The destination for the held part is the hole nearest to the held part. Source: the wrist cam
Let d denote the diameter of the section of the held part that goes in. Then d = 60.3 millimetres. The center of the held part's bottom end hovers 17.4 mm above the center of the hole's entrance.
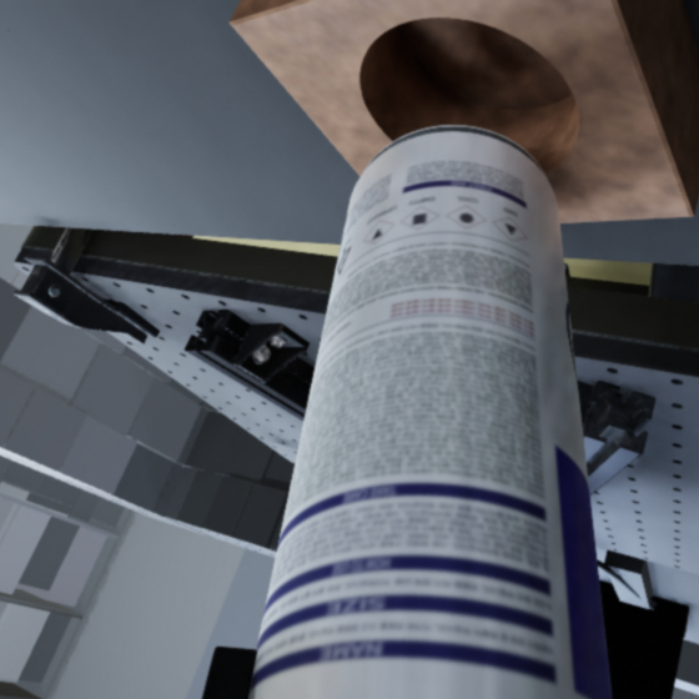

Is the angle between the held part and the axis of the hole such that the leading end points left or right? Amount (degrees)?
Left, 10 degrees
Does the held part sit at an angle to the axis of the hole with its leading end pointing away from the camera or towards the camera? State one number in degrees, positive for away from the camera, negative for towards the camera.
24
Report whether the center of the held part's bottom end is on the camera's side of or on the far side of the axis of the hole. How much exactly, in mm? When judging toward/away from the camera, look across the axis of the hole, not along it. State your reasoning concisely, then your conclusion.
Leading end at (452, 213), hole at (466, 110)
Gap along the axis ≈ 17.4 mm
Pushed straight in, it lands at (469, 166)
Its miss has a component of 51.3 px away from the camera
Scale that way ≈ 2.2 px/mm
Offset = 51.3 / 2.2 = 23.3 mm
=> Far side, 23.3 mm
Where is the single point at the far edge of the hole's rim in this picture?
(445, 172)
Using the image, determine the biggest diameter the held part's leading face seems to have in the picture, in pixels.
200 px
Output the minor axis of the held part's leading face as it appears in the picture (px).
164 px
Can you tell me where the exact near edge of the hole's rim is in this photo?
(494, 27)
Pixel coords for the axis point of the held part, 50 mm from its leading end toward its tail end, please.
(446, 335)
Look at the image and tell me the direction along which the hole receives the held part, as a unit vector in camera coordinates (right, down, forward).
[0.32, -0.89, 0.34]
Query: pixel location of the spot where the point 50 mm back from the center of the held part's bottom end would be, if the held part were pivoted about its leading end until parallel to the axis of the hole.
(398, 365)
